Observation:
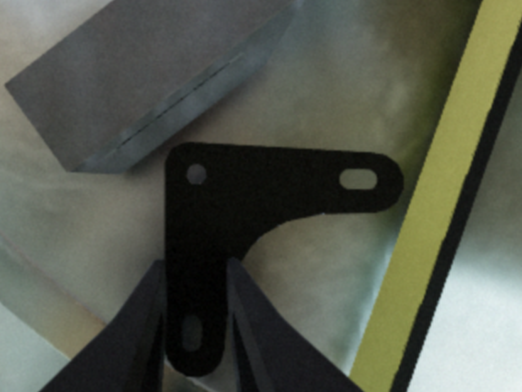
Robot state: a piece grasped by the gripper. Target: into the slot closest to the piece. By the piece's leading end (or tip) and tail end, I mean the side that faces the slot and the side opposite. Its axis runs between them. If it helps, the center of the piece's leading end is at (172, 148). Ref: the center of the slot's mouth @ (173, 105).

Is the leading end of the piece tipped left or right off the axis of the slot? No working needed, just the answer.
Left
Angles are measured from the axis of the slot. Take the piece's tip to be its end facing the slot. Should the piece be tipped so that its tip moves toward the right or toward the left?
Its tip should move toward the right.
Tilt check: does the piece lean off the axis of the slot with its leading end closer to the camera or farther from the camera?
Closer
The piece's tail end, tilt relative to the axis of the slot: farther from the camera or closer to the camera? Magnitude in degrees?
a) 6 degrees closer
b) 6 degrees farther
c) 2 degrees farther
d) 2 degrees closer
c
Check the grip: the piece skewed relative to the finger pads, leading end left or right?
Left
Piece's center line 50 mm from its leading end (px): (280, 263)
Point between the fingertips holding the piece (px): (196, 273)
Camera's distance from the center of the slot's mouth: 11.3 cm
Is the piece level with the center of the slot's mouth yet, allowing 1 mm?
No
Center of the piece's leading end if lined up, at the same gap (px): (193, 132)
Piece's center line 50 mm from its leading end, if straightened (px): (268, 276)
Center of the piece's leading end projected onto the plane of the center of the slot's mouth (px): (151, 121)
